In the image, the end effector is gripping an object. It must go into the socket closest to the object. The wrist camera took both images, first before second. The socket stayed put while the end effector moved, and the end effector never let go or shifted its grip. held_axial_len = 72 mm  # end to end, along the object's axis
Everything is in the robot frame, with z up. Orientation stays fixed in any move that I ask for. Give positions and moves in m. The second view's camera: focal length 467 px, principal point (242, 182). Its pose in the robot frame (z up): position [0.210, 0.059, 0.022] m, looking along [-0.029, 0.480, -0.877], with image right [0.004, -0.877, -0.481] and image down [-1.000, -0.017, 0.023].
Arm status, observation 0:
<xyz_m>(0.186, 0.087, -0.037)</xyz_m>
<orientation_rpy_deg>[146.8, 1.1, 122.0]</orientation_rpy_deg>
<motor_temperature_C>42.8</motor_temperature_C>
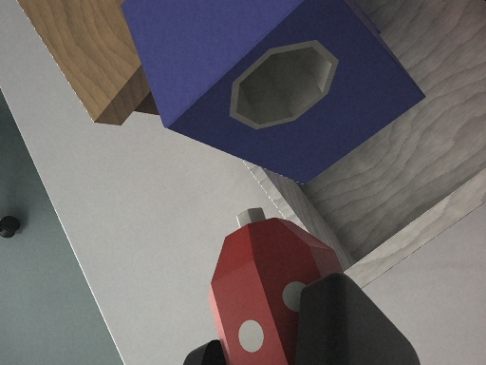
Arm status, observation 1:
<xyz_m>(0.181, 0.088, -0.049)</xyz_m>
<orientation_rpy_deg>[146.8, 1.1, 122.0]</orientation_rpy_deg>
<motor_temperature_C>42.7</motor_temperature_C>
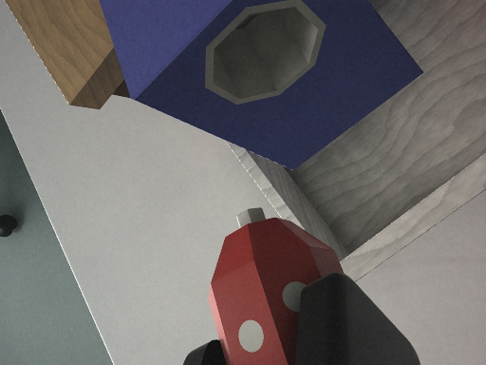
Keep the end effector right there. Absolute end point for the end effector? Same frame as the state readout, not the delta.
(0.181, 0.088, -0.049)
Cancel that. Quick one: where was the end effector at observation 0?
(0.186, 0.087, -0.037)
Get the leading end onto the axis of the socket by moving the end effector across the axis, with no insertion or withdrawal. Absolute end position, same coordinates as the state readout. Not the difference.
(0.189, 0.074, -0.053)
